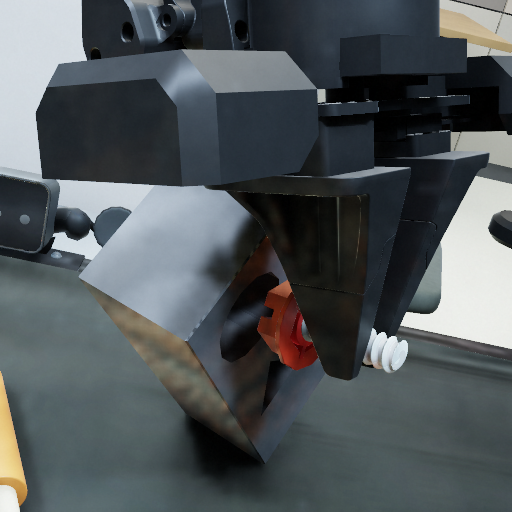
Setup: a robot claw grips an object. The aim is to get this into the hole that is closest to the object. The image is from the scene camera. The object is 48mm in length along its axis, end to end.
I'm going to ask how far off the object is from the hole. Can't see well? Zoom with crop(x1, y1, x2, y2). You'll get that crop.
crop(130, 210, 380, 460)
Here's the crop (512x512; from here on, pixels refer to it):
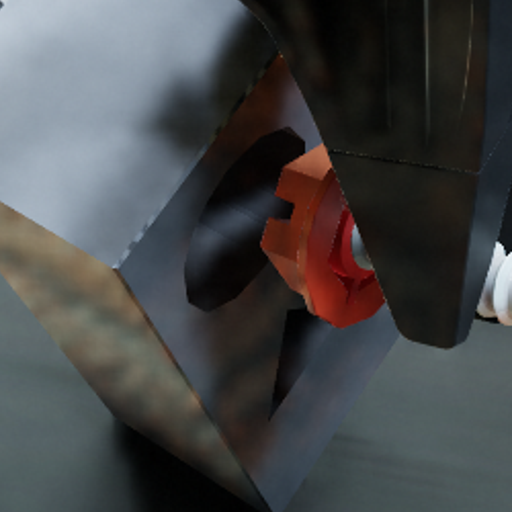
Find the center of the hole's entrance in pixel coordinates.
[247, 220]
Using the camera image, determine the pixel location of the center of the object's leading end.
[311, 211]
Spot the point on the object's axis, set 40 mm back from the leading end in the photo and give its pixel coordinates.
[506, 285]
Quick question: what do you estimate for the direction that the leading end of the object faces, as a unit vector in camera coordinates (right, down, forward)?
[-0.75, -0.24, 0.62]
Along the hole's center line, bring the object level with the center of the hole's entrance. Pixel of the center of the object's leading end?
[283, 196]
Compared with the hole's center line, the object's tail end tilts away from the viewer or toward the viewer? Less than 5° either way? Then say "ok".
toward
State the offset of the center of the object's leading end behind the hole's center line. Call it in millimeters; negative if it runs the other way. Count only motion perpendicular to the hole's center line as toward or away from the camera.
8.4
